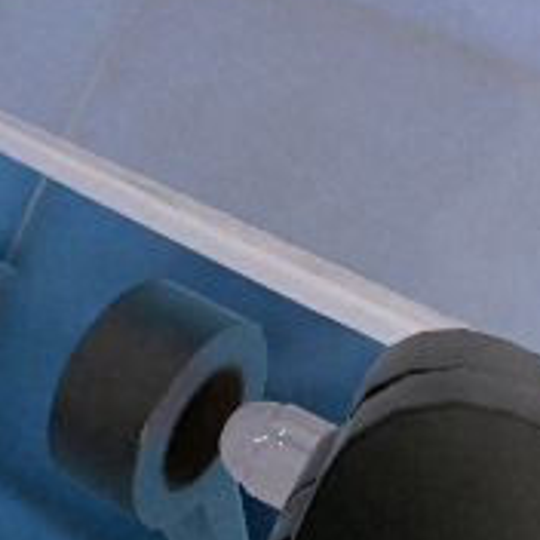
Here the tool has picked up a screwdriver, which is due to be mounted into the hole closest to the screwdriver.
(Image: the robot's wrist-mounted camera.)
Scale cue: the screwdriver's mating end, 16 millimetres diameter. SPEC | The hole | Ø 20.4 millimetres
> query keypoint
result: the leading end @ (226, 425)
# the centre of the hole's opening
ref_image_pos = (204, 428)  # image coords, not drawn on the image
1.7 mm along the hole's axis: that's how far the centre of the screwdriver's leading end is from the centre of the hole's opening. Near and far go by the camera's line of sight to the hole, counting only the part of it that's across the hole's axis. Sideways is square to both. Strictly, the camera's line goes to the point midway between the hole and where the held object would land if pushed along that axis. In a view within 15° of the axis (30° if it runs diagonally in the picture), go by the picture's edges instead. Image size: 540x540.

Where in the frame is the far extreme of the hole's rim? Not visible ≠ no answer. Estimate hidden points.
(225, 439)
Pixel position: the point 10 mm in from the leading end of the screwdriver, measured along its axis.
(280, 453)
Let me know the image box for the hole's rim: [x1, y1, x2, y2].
[165, 370, 240, 485]
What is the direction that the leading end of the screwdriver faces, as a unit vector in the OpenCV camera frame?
[-0.90, -0.42, 0.11]
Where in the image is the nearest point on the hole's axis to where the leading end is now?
(213, 433)
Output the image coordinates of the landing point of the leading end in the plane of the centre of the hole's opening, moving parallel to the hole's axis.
(218, 421)
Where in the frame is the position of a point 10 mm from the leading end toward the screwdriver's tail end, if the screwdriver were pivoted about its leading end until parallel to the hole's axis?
(277, 453)
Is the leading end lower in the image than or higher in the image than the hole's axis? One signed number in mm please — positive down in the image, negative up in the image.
-2.0
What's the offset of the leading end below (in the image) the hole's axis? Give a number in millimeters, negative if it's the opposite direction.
-2.0
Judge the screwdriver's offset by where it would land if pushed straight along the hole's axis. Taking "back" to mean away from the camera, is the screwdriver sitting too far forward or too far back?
too far back
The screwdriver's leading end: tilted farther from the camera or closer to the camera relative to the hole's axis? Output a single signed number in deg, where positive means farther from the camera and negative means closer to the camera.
-10
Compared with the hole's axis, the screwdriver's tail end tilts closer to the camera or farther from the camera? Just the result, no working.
Farther
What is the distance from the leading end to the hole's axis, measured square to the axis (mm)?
4.0 mm
